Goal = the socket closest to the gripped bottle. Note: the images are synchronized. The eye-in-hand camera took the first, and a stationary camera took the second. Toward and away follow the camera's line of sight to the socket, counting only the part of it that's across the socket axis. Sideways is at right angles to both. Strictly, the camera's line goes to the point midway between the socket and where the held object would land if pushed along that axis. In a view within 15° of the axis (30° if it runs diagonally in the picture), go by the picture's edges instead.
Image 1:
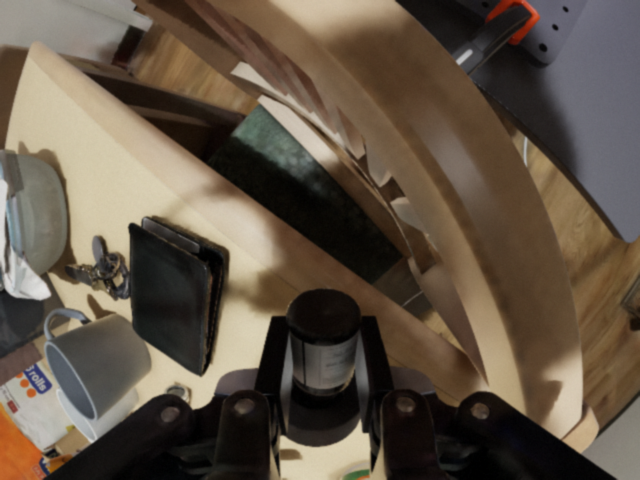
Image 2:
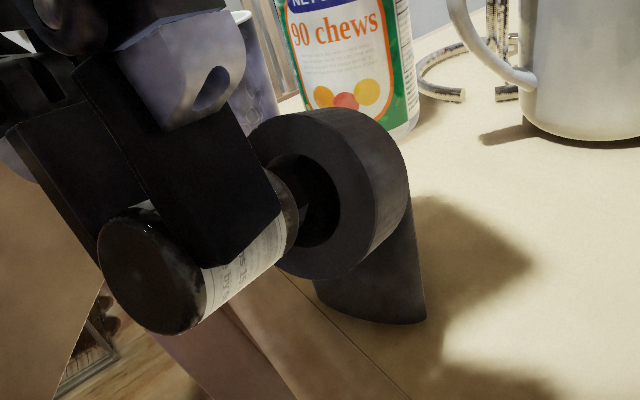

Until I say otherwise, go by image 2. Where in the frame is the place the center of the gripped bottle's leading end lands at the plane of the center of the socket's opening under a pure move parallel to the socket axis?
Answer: [287, 195]
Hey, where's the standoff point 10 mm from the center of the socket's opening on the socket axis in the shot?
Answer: [275, 212]
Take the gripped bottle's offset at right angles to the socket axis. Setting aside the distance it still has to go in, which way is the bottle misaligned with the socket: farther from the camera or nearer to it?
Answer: Farther
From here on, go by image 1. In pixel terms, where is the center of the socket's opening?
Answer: [316, 382]
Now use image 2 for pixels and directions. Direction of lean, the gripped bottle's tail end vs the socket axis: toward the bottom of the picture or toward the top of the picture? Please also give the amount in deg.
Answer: 4° down
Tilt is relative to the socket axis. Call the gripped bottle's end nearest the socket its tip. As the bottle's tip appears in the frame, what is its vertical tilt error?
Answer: Tip tilted up
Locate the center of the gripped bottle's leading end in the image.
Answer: [279, 199]
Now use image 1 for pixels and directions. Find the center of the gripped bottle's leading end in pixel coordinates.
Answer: [321, 383]
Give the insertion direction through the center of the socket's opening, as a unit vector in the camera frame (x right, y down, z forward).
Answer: [-0.01, 0.84, 0.55]
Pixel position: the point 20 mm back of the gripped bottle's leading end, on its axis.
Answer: [322, 356]
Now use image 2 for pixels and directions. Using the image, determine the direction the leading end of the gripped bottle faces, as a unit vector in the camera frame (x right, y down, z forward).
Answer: [0.49, -0.33, 0.81]
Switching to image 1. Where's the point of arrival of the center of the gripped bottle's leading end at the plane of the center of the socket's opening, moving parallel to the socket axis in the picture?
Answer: [321, 387]
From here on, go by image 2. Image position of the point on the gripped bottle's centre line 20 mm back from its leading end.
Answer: [231, 226]
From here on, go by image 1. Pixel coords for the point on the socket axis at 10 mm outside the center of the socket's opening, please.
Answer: [316, 371]
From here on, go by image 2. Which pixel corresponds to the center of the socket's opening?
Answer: [296, 201]
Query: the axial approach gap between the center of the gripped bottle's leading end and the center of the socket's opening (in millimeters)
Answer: 3.8
